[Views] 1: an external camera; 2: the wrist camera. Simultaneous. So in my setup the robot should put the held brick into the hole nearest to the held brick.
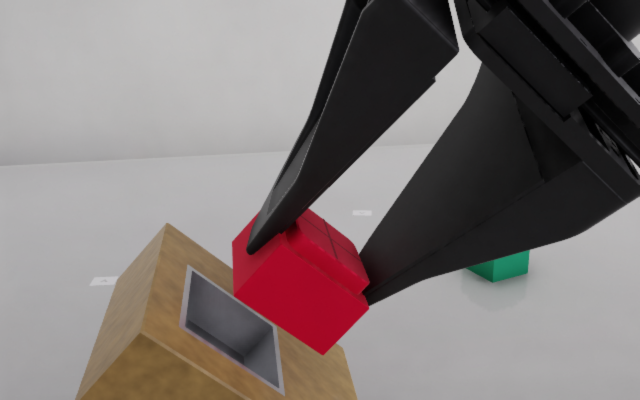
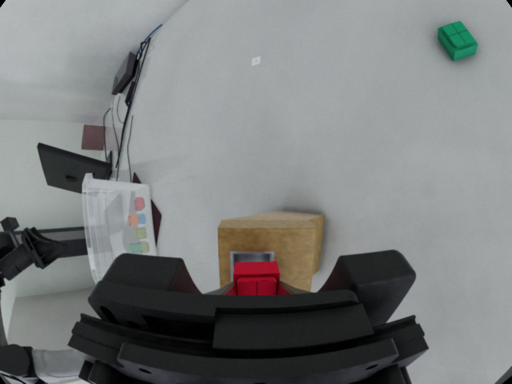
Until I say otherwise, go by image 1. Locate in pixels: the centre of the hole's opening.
(233, 326)
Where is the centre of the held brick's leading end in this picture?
(275, 296)
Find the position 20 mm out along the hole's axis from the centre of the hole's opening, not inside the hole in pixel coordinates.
(278, 278)
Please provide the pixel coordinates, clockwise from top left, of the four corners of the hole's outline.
(192, 270), (272, 326), (279, 388), (185, 326)
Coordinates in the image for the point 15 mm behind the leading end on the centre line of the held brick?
(309, 260)
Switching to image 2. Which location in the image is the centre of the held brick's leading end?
(256, 279)
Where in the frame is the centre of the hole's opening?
(252, 270)
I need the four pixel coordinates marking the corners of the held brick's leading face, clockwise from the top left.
(235, 262), (276, 261), (276, 294), (237, 295)
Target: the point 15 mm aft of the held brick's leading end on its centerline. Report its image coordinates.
(256, 289)
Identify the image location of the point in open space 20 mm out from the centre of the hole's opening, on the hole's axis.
(252, 282)
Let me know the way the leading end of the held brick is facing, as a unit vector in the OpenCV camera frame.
[-0.02, -0.14, 0.99]
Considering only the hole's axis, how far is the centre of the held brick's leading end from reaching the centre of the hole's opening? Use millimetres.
15.1 mm
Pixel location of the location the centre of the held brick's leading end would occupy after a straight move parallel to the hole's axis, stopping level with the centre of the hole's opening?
(255, 270)
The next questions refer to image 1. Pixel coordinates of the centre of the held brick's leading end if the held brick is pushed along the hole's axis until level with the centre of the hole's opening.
(241, 332)
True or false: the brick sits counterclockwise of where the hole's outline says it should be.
True.
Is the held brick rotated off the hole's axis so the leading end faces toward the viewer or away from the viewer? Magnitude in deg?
1° away
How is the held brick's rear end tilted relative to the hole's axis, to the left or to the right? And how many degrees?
0°
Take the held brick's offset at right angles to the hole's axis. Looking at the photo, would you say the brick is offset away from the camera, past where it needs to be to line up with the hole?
Yes
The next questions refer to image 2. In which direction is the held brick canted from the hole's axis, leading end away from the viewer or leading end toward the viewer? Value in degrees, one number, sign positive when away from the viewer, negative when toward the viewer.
-1
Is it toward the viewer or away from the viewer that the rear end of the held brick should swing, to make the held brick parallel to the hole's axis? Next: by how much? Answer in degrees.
1° toward
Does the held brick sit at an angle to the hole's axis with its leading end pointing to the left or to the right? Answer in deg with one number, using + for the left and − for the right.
-1
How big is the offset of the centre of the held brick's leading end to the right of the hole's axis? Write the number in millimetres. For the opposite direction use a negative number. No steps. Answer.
+3.1
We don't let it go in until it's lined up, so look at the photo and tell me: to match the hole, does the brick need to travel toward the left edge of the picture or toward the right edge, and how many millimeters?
Toward the left edge, 3.1 mm
